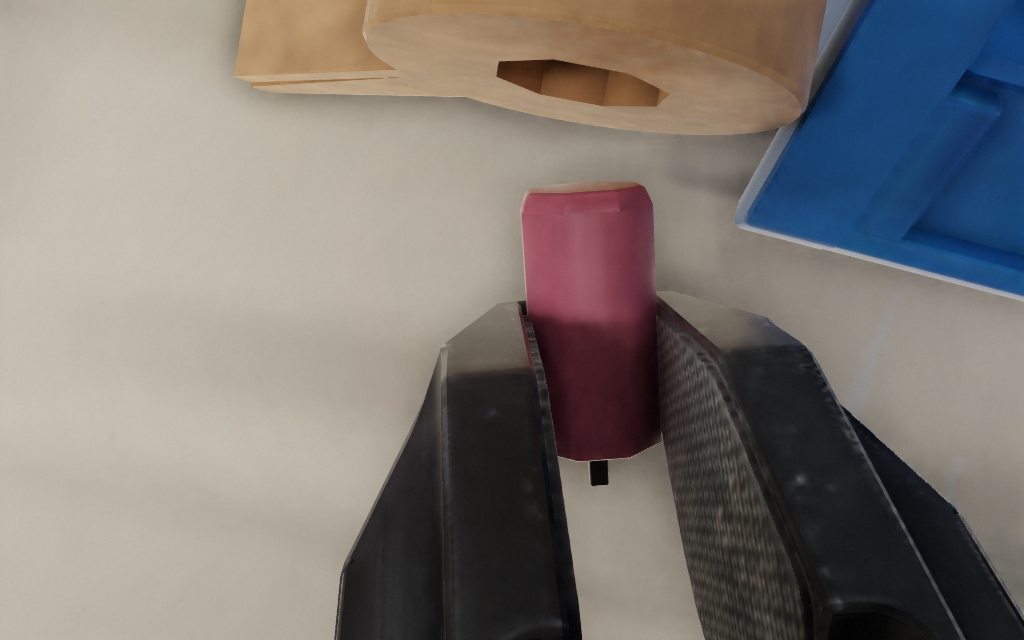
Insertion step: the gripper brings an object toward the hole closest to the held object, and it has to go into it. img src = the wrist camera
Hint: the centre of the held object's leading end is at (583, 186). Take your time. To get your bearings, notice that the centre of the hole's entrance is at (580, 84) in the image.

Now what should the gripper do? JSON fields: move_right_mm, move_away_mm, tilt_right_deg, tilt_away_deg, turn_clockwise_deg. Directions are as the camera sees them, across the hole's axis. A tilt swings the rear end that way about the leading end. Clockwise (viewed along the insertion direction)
{"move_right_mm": -2.1, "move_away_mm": -6.9, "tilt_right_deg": -13, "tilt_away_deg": -11, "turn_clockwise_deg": 0}
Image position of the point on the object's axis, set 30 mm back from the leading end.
(598, 466)
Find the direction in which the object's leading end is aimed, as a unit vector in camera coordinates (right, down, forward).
[-0.07, -0.97, -0.21]
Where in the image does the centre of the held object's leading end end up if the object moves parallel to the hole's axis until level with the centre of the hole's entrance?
(598, 102)
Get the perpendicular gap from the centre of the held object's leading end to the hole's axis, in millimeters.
7.2 mm
